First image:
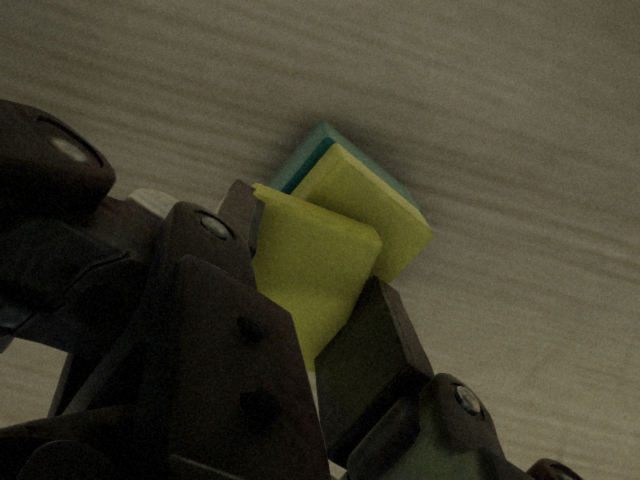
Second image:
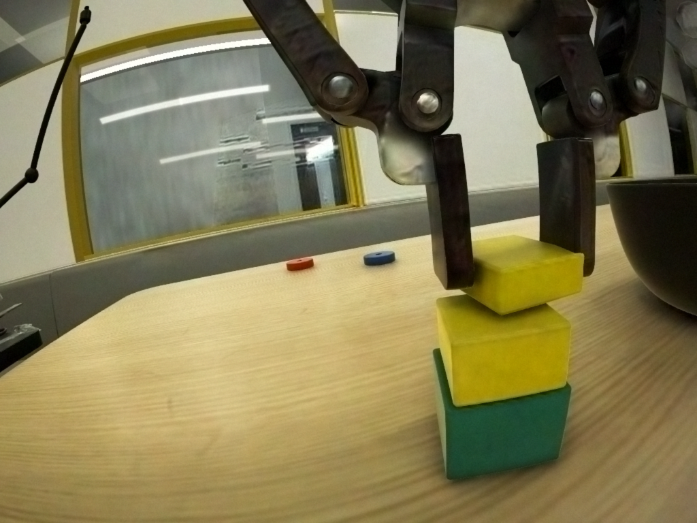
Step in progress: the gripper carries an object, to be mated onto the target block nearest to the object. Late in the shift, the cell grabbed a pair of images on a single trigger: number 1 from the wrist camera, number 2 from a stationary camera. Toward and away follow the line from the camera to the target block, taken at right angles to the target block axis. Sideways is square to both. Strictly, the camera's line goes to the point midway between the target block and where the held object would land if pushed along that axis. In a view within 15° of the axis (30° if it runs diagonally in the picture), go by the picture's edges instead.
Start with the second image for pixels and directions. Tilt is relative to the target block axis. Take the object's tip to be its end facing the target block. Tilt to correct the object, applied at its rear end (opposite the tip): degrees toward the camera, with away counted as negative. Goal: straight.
-3°
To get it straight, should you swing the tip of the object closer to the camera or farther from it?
closer
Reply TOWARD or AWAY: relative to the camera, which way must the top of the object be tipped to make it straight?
AWAY
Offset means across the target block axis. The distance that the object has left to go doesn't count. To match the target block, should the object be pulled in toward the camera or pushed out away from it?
Pulled in
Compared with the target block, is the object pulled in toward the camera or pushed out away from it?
Pushed out
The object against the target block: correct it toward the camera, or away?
toward the camera
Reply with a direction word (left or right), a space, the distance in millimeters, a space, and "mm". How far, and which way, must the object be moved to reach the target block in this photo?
left 4 mm
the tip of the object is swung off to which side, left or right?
left
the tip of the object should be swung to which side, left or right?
right
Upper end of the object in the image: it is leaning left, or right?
right
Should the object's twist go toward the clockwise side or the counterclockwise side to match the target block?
clockwise
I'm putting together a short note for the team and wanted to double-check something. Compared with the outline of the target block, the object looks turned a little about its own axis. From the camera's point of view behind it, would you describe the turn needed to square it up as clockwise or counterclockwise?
Clockwise
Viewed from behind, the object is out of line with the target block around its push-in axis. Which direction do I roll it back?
Clockwise
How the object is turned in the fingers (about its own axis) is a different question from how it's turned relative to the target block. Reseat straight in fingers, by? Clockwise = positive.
+15°
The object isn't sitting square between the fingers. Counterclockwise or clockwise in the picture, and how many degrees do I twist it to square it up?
Clockwise, 15°
